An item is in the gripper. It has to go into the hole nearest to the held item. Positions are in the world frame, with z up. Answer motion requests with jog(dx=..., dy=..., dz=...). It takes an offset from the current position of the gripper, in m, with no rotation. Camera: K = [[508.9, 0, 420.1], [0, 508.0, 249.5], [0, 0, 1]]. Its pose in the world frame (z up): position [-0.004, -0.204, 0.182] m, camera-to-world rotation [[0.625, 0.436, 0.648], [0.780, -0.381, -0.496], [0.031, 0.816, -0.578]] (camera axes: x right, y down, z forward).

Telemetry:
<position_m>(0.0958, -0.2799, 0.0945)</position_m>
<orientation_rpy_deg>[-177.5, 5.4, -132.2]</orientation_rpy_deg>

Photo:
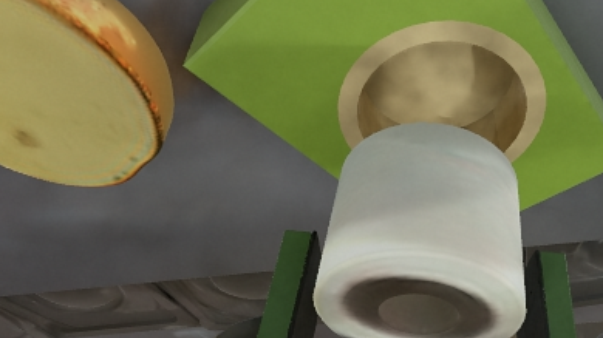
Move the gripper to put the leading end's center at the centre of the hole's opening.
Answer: jog(dx=0.0045, dy=0.0047, dz=-0.0364)

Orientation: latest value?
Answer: [-177.5, 5.4, -132.2]
